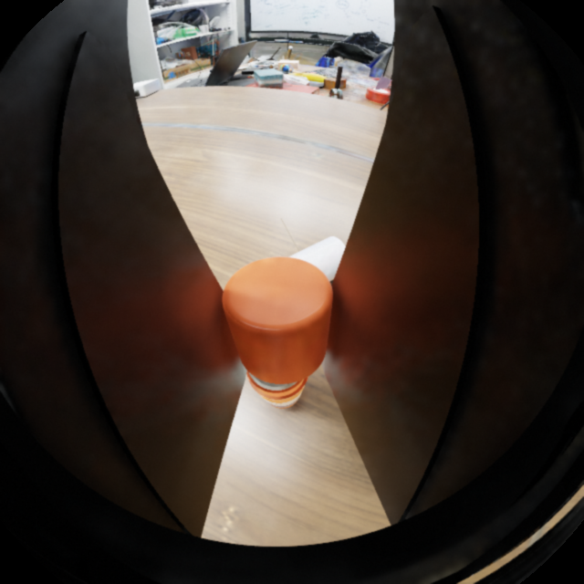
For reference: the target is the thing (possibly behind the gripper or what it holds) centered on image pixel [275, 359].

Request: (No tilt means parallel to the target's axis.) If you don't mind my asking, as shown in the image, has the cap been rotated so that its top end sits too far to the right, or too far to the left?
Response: Its top end sits 2° too far to the left.

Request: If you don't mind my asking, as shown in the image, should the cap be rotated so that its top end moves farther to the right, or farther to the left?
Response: Its top end should move 2° farther to the right.

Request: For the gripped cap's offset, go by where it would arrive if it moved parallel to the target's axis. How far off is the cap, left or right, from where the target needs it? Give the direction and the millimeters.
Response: 3 mm right

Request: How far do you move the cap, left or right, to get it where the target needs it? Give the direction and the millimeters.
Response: 3 mm left

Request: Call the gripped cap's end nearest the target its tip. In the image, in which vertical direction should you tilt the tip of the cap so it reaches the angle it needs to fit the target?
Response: Up

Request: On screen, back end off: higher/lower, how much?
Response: Higher, 17°
